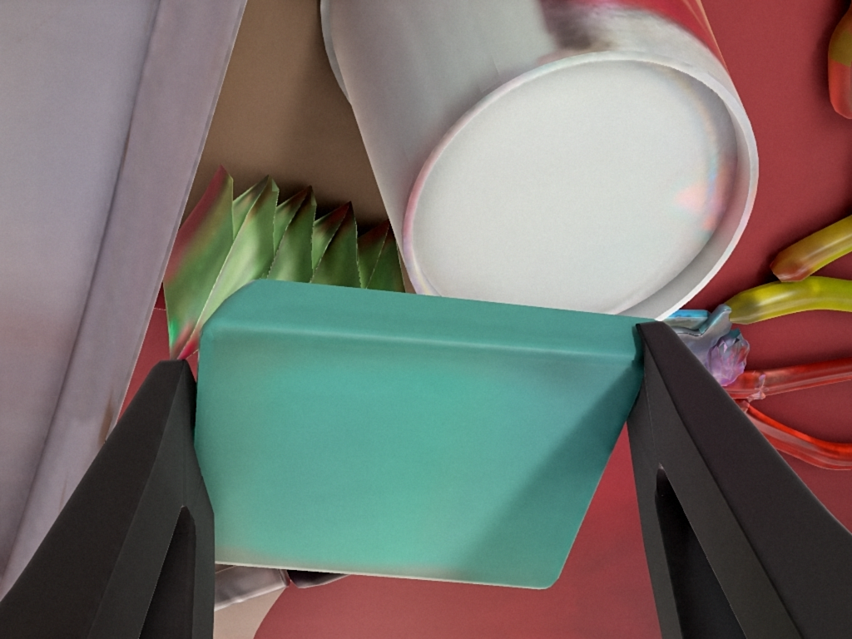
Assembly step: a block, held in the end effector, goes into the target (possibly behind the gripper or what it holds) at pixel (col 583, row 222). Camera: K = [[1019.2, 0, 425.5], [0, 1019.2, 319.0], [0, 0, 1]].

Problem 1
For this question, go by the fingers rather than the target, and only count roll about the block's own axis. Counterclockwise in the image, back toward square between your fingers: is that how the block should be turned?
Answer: Yes

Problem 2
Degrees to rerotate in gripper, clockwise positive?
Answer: -13°

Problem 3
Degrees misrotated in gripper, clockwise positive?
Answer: +13°

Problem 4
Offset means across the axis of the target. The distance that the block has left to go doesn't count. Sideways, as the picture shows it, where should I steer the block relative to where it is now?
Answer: Further right

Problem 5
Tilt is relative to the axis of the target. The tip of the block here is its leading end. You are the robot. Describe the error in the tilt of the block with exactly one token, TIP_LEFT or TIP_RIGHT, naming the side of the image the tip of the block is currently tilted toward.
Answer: TIP_RIGHT

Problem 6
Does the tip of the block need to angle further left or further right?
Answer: Further left

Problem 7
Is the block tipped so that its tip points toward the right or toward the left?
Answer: Its tip points toward the right.
